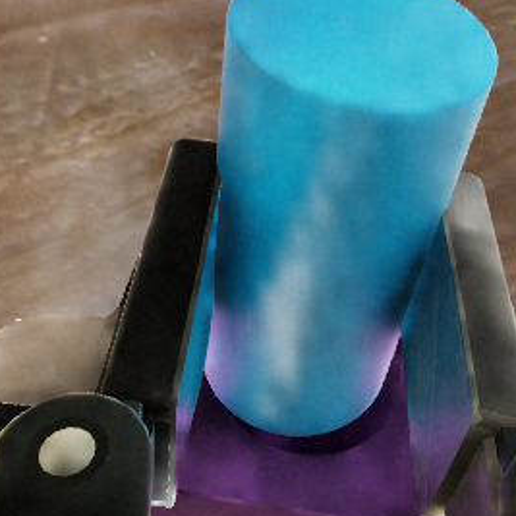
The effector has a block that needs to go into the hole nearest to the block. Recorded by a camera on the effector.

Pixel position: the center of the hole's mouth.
[308, 362]
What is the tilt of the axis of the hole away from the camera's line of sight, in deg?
34
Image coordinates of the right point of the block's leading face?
[383, 379]
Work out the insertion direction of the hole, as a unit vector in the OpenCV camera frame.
[-0.25, 0.72, 0.65]
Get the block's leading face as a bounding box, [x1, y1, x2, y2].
[201, 281, 384, 438]
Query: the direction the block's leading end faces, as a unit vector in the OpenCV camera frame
[-0.18, 0.74, 0.64]
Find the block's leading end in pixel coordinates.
[295, 352]
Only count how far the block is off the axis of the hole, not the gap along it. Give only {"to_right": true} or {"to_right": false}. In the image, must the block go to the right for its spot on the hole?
{"to_right": true}
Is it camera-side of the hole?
Yes.
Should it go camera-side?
No.
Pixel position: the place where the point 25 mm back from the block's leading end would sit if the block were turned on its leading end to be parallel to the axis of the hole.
[330, 250]
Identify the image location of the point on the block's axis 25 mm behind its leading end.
[318, 246]
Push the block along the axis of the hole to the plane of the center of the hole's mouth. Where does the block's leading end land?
[290, 367]
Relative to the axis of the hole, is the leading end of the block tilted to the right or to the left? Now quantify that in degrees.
4° right
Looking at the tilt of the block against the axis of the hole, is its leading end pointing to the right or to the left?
right
